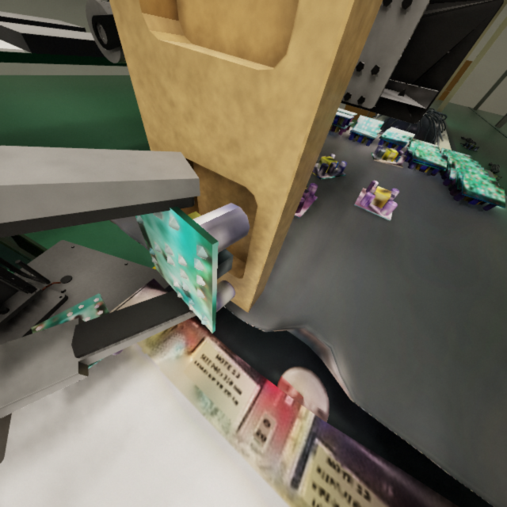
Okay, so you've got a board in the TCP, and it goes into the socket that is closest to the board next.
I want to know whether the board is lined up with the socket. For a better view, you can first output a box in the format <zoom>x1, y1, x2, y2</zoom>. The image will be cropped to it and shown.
<zoom>110, 70, 380, 340</zoom>
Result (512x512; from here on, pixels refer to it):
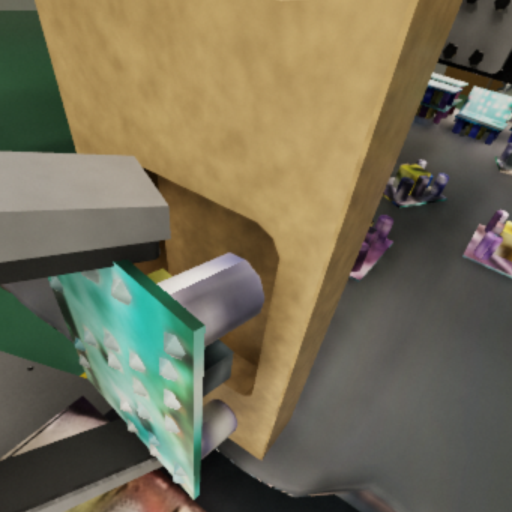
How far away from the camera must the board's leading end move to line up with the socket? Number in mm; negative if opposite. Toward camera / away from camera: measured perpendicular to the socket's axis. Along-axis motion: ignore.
+5.3
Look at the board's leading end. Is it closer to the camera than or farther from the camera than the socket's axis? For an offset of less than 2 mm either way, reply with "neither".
Closer
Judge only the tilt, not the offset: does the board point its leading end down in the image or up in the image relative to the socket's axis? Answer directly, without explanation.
Down
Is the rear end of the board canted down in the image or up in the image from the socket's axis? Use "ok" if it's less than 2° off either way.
Up
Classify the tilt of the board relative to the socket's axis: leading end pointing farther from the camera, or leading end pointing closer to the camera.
Closer
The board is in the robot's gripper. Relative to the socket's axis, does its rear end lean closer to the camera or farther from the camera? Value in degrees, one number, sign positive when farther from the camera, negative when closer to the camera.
+3.3
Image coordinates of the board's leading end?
[191, 324]
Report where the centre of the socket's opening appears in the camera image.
[193, 299]
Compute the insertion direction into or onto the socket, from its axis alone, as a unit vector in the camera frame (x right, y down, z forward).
[0.54, -0.60, 0.59]
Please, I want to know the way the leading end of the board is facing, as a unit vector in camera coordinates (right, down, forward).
[0.66, -0.48, 0.58]
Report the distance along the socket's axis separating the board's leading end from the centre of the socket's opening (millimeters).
7.6
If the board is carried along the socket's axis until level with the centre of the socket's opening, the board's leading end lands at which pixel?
[215, 305]
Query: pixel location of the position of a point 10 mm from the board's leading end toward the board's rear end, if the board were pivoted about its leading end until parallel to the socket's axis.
[155, 353]
